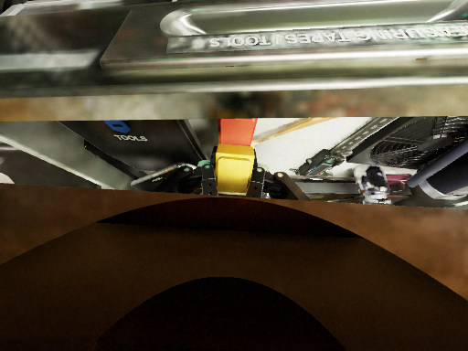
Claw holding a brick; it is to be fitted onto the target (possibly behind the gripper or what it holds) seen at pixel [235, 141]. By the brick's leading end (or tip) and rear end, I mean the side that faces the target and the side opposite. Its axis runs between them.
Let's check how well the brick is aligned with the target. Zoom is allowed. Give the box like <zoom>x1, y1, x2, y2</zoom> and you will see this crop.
<zoom>180, 90, 300, 210</zoom>
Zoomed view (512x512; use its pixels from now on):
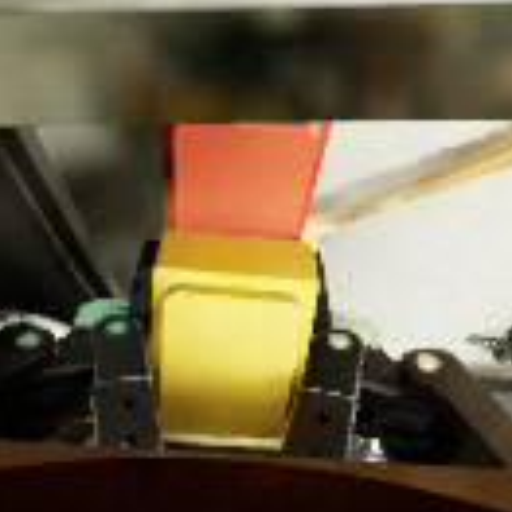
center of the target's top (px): [235, 221]
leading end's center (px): [225, 358]
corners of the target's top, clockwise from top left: [169, 116], [323, 131], [281, 295], [173, 285]
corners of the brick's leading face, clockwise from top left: [162, 228], [312, 242], [277, 464], [155, 454]
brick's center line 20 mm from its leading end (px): [222, 409]
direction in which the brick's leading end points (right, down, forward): [0.03, -0.55, 0.83]
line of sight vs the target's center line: 54.4 degrees
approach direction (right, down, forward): [0.07, -0.91, 0.41]
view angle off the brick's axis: 33.3 degrees
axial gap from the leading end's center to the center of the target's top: 20.1 mm
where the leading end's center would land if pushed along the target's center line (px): [231, 286]
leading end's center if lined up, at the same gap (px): [229, 302]
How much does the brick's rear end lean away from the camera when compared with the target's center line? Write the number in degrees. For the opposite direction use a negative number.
-31.9
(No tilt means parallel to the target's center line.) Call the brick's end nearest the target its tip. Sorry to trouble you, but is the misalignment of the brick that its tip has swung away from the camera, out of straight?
Yes
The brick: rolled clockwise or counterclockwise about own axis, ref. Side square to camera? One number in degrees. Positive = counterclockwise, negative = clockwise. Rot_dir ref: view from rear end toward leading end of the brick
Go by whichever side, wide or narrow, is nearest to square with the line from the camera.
-1.1
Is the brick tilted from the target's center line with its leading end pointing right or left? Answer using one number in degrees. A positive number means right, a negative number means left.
-0.1
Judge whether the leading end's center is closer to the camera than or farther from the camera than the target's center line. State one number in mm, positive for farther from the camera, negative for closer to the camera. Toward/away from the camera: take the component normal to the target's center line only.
27.3
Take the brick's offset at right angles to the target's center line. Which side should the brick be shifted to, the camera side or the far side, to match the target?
The camera side, 27.3 mm.
